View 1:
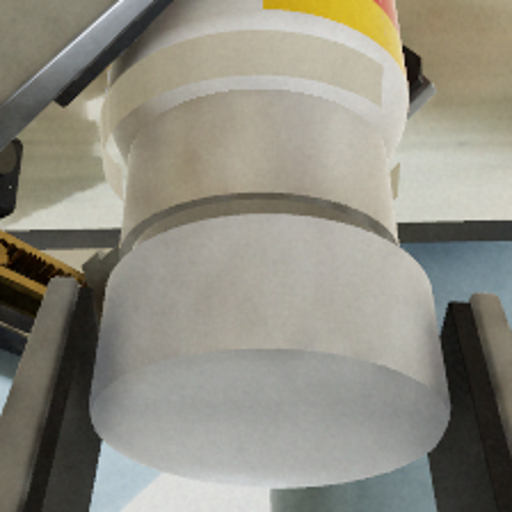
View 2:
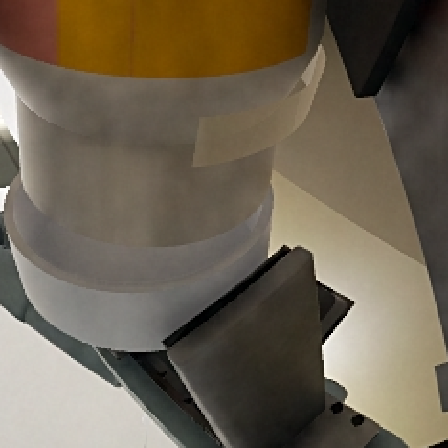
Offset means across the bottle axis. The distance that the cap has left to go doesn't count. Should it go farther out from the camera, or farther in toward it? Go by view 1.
Farther in toward the camera, 1 mm.
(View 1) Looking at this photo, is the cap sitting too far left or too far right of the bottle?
It's sitting too far right.
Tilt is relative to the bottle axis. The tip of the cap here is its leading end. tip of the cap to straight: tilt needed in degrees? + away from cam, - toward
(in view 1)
-6.0°
